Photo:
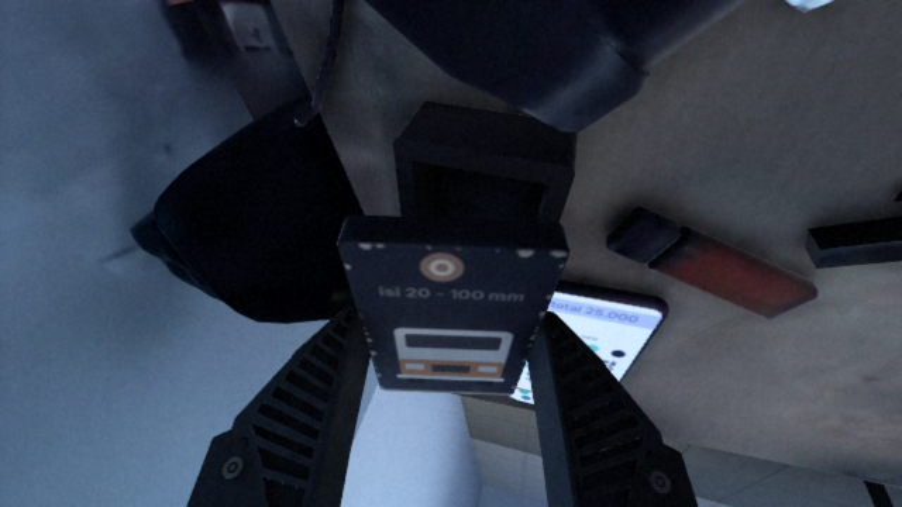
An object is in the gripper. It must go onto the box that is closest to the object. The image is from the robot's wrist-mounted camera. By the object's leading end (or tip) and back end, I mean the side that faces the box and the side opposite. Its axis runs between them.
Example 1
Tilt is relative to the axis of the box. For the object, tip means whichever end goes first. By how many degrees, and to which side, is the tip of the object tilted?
14° to the left
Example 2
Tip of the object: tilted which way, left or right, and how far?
14° to the left
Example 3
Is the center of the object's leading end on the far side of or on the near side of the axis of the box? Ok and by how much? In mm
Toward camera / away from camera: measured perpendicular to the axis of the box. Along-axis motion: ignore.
3 mm to the far side
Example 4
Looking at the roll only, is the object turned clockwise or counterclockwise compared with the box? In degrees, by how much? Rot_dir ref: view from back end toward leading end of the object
0 deg
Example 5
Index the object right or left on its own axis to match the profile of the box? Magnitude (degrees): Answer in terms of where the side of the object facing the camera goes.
0 deg
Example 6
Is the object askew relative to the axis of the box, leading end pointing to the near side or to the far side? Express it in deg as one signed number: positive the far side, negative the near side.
+3
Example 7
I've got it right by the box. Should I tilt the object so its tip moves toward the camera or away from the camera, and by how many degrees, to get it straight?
Tip toward the camera, 3°
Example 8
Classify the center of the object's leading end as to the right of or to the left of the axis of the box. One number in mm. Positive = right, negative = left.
0
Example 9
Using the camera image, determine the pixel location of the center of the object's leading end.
(450, 316)
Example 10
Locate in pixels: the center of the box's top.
(471, 253)
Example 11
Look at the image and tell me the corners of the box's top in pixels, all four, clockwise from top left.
(391, 135), (579, 167), (523, 330), (409, 301)
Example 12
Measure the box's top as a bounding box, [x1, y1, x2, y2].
[391, 135, 579, 330]
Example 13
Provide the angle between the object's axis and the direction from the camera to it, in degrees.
57
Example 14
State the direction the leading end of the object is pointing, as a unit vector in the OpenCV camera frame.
[0.03, -0.73, 0.68]
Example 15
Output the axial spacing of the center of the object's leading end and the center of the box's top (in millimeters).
30
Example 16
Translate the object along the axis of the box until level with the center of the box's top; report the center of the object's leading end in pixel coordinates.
(469, 256)
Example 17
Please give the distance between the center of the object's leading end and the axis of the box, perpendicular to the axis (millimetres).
3
